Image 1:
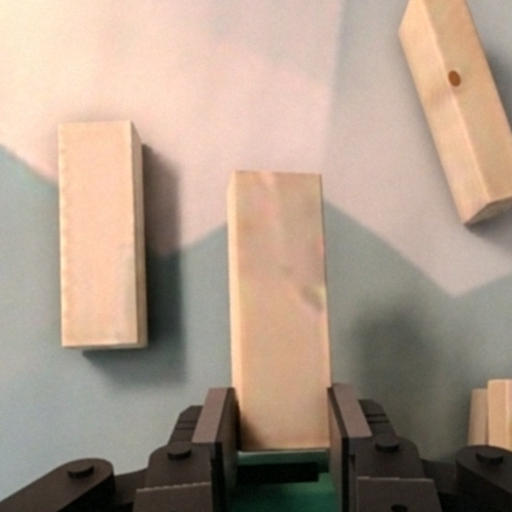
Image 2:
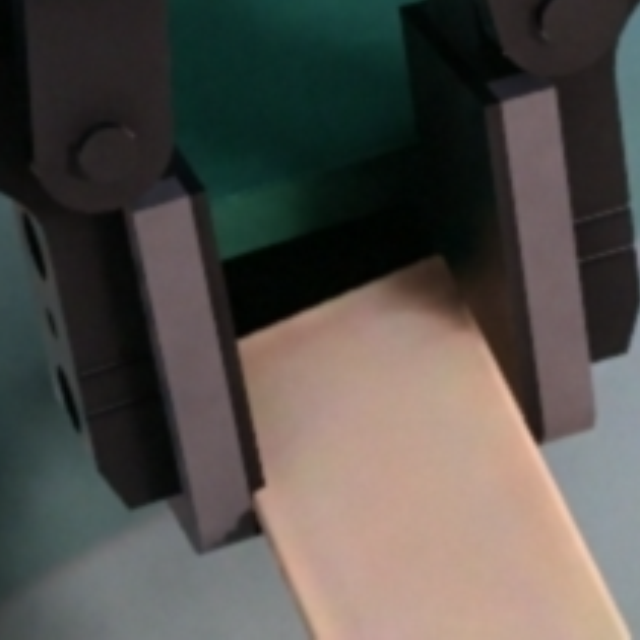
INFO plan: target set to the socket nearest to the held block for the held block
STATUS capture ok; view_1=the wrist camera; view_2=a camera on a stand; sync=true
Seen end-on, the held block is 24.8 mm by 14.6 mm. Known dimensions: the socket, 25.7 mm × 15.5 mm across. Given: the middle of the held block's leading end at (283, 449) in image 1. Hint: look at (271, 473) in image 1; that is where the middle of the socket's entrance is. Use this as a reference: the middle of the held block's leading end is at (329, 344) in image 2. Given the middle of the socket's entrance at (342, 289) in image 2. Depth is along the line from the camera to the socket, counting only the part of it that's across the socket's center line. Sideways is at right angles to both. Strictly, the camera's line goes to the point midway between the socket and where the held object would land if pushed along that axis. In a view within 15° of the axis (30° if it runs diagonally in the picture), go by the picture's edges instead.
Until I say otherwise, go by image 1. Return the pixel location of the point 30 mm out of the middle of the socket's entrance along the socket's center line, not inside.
(266, 362)

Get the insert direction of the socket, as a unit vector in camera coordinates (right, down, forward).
[0.04, 0.99, 0.12]

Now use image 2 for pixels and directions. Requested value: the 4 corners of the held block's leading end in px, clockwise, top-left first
(187, 357), (439, 247), (466, 332), (222, 439)

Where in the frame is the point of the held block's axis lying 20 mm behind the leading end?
(408, 515)

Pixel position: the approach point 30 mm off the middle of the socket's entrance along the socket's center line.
(459, 487)

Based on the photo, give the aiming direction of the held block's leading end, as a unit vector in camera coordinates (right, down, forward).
[-0.36, -0.71, 0.61]

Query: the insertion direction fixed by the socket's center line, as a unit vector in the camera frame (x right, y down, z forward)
[-0.35, -0.53, 0.78]

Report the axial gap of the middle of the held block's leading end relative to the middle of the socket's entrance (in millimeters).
6

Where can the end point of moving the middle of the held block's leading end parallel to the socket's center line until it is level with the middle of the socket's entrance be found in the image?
(306, 304)

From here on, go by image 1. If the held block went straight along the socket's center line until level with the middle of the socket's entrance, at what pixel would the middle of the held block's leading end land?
(284, 472)

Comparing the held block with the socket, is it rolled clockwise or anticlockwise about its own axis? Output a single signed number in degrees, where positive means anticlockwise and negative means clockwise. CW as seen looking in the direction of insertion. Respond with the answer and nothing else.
10.5

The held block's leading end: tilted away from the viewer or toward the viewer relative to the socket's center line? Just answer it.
toward

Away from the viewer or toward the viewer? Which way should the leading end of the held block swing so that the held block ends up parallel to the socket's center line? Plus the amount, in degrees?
14.3° away

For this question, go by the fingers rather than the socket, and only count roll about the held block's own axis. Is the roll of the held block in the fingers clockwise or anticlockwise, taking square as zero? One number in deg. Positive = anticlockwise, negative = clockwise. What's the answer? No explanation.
11.3
